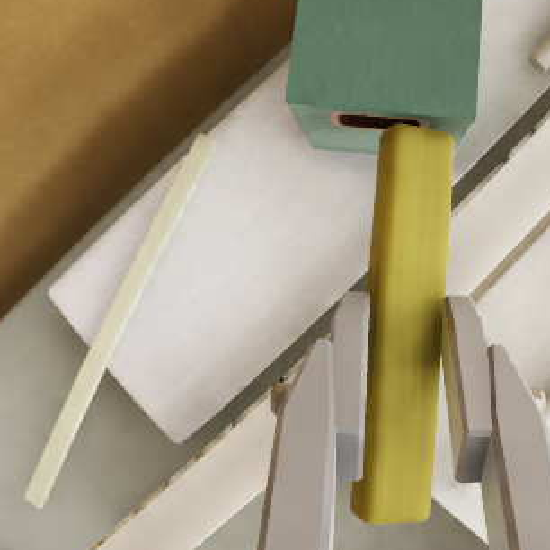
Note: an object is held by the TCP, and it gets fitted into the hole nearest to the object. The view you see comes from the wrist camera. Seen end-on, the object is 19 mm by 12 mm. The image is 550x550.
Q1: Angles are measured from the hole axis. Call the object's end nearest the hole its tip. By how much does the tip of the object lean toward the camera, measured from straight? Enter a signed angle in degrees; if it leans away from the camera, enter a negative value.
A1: -5°
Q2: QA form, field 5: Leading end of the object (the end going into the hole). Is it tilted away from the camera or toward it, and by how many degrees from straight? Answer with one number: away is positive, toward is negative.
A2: 5°
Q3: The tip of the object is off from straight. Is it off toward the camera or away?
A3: away
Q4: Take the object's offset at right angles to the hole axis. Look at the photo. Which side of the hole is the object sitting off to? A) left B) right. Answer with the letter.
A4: B
